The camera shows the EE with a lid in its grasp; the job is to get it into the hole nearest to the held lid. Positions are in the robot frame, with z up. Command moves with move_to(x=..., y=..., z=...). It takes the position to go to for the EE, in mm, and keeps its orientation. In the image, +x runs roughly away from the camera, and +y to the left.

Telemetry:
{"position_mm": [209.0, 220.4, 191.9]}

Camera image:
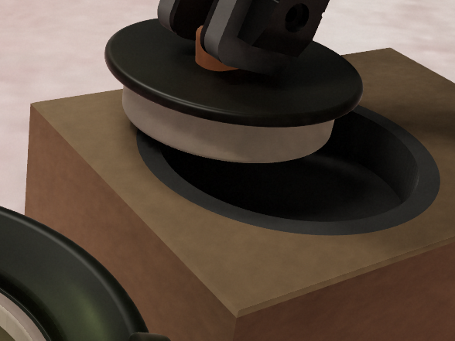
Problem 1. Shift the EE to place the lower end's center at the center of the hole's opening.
move_to(x=203.3, y=205.1, z=188.4)

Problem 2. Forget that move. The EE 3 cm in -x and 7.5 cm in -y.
move_to(x=179.0, y=145.4, z=191.9)
